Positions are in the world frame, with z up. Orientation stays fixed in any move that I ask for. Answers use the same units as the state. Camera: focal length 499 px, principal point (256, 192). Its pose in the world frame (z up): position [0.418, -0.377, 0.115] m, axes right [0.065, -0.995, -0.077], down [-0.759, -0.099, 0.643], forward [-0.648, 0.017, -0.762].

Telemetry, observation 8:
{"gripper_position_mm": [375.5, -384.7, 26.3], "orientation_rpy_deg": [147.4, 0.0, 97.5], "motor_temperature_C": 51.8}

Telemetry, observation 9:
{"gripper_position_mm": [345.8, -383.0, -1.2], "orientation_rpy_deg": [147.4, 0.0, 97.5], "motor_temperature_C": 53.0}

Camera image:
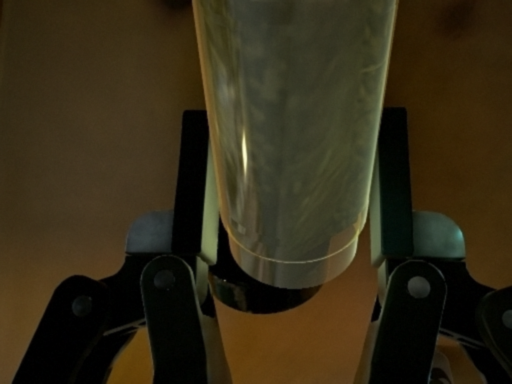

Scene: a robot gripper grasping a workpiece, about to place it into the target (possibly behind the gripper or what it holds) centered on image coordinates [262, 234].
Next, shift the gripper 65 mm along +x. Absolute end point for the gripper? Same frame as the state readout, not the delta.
[410.8, -383.0, -1.2]

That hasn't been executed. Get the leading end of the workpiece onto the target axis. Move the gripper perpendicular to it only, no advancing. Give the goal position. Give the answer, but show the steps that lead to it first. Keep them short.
Now at [345.8, -383.0, -1.2]
Move by [-1.5, 9.9, -4.8]
x: 345.8 - 1.5 = 344.3
y: -383.0 + 9.9 = -373.1
z: -1.2 - 4.8 = -6.0
So: [344.3, -373.1, -6.0]
